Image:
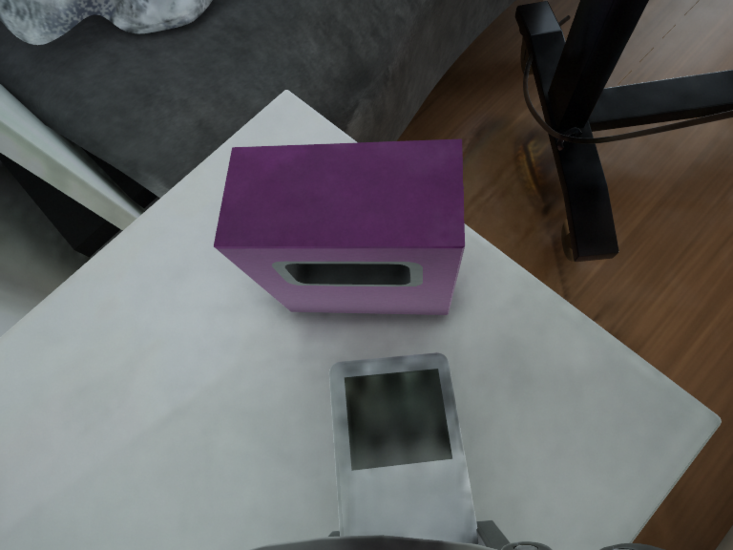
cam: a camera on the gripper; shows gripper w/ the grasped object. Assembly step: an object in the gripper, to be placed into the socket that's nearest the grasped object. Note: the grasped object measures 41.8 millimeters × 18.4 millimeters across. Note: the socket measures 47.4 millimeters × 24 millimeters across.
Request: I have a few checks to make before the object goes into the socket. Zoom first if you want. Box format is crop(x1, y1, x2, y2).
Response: crop(250, 200, 600, 550)
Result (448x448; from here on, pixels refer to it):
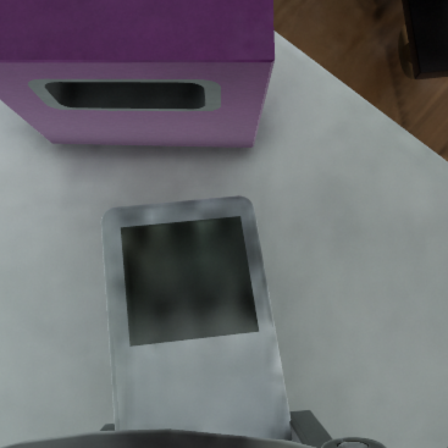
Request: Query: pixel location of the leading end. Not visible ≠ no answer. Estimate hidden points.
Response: (174, 204)
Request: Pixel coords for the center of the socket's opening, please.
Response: (126, 96)
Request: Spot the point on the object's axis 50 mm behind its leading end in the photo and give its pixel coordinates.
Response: (198, 407)
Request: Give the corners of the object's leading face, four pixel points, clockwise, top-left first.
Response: (103, 206), (250, 192), (238, 203), (104, 216)
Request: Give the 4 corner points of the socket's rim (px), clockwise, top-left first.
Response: (39, 81), (203, 82), (206, 109), (62, 107)
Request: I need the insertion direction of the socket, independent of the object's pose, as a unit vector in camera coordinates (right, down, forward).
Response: [0.05, -0.94, 0.33]
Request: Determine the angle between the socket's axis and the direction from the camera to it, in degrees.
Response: 70.9°
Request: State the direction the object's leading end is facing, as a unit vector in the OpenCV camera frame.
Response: [-0.10, -0.93, 0.36]
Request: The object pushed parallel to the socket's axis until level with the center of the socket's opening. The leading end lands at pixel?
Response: (178, 96)
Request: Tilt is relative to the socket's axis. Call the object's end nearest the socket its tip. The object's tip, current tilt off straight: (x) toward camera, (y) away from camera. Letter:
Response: y
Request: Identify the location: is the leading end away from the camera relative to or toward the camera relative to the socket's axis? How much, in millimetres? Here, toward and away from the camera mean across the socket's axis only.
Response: toward, 2.0 mm
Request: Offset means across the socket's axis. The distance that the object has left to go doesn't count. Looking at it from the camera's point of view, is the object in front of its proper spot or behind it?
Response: front
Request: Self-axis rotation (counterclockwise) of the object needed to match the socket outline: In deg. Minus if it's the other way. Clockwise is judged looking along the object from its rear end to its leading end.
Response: +10.4
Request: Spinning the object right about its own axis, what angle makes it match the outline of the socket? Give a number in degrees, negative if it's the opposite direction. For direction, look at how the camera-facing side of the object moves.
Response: -10.4
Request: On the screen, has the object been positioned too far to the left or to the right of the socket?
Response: It has been positioned too far to the right.
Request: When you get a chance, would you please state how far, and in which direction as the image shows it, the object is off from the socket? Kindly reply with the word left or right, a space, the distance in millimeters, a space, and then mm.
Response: right 15.7 mm
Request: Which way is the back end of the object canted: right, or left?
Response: It's canted right.
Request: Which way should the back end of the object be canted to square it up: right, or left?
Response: It should be canted left.
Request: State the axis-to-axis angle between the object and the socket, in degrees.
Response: 9.0°
